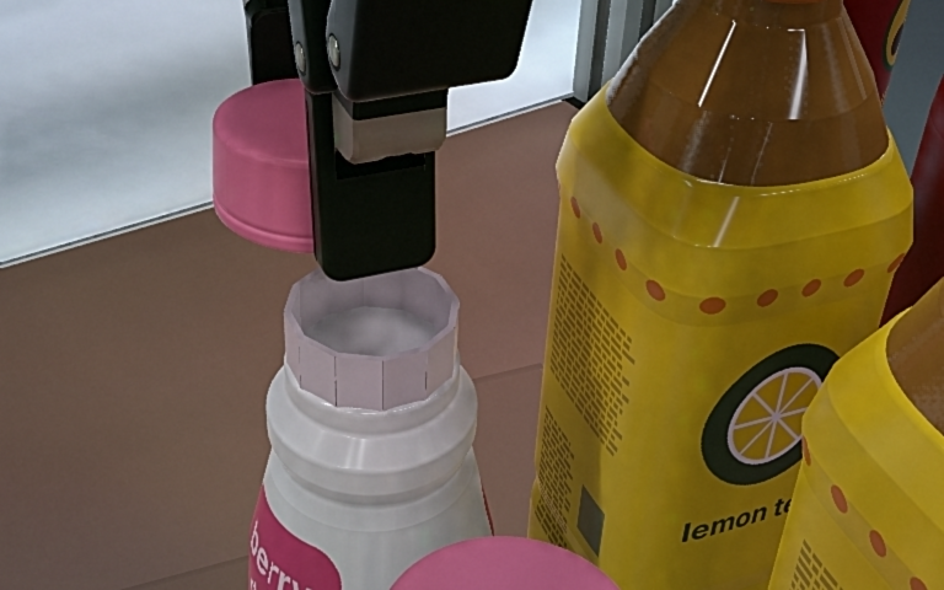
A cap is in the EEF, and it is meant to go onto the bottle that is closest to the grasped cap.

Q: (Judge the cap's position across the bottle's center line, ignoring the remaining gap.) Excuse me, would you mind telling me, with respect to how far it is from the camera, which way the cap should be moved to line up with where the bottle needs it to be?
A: Nearer the camera

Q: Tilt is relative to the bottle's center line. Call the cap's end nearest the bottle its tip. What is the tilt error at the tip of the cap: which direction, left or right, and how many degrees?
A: Left, 2°

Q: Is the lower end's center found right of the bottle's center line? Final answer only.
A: no

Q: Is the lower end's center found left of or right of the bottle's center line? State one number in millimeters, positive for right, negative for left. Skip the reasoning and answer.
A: -10.7

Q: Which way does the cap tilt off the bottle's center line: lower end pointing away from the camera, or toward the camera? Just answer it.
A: toward
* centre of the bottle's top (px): (372, 305)
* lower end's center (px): (315, 204)
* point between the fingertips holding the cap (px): (339, 215)
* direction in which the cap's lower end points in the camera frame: [-0.08, 0.84, 0.53]
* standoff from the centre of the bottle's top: 12.7 mm
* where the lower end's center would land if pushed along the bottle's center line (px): (317, 257)
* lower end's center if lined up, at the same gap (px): (372, 251)
